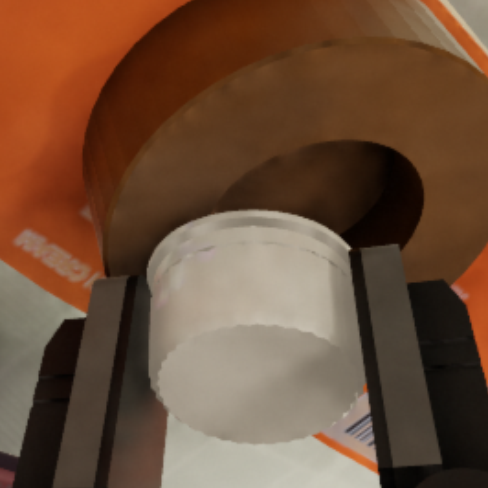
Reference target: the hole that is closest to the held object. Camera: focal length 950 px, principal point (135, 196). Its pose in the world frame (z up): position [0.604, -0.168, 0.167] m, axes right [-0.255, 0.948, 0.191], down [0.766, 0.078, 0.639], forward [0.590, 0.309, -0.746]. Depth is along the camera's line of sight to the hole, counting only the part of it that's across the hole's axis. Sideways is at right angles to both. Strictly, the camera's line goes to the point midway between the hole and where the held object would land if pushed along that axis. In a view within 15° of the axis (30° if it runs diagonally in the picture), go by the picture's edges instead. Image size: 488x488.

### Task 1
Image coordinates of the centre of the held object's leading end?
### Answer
(252, 283)
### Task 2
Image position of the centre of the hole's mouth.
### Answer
(314, 226)
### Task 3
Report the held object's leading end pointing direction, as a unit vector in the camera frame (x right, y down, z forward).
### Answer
[0.08, -0.65, 0.75]
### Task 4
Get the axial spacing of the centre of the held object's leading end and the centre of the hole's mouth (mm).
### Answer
4.9 mm
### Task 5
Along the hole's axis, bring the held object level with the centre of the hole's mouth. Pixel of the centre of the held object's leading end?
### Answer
(243, 261)
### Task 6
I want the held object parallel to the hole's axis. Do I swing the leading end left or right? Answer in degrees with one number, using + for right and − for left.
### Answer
-14.6
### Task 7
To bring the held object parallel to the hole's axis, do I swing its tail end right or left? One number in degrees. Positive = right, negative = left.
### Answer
14.6
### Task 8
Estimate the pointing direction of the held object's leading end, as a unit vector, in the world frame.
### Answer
[-0.08, 0.26, -0.96]
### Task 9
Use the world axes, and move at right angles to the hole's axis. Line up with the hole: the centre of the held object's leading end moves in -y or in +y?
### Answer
+y
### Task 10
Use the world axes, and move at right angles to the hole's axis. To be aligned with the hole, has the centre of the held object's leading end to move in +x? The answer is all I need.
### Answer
No
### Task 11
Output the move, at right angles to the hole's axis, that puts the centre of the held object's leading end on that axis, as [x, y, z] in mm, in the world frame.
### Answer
[-7.9, 8.9, 0.0]
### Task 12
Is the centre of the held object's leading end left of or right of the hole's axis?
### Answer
Left
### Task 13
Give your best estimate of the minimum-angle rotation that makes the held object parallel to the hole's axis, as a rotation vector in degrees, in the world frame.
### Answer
[-15, -4, 0]
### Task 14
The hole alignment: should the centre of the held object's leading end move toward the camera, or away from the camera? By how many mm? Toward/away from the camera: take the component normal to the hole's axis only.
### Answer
Toward, 0.8 mm
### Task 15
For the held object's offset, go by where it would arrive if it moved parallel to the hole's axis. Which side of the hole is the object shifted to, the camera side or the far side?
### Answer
The far side, 0.8 mm.
